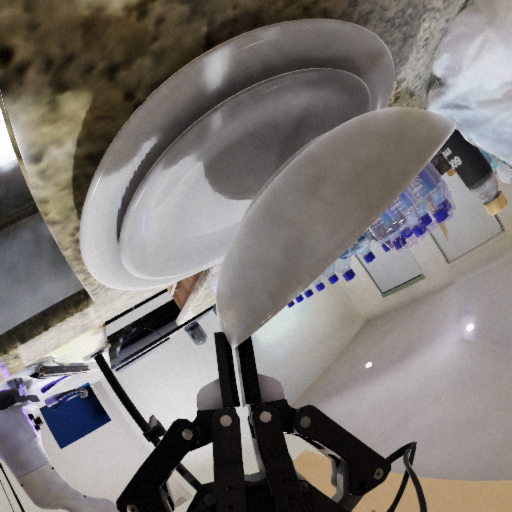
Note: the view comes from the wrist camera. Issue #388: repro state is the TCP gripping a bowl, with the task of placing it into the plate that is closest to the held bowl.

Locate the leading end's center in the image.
[296, 190]
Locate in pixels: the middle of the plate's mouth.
[261, 196]
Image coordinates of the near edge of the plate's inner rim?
[194, 141]
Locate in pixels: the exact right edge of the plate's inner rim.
[365, 118]
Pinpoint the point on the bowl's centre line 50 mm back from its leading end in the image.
[346, 240]
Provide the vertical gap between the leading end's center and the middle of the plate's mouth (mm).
13 mm
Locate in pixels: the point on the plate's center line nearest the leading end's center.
[272, 210]
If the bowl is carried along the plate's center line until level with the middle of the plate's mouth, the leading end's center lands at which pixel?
[285, 177]
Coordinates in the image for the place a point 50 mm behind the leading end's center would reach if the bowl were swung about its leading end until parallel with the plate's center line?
[339, 246]
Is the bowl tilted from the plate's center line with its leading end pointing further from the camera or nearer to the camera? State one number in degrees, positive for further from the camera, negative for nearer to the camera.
1
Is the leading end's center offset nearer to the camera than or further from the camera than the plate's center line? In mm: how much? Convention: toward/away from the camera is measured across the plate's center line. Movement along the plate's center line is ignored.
Can't tell exactly from this view: probably between 9 mm nearer and 2 mm further. A closer look or another angle would help.
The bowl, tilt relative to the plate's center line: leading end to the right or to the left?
Left
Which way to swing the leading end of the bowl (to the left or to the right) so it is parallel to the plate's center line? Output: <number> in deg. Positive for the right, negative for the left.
7
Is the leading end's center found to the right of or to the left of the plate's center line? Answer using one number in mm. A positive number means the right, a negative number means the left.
22
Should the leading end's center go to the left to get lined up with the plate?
Yes
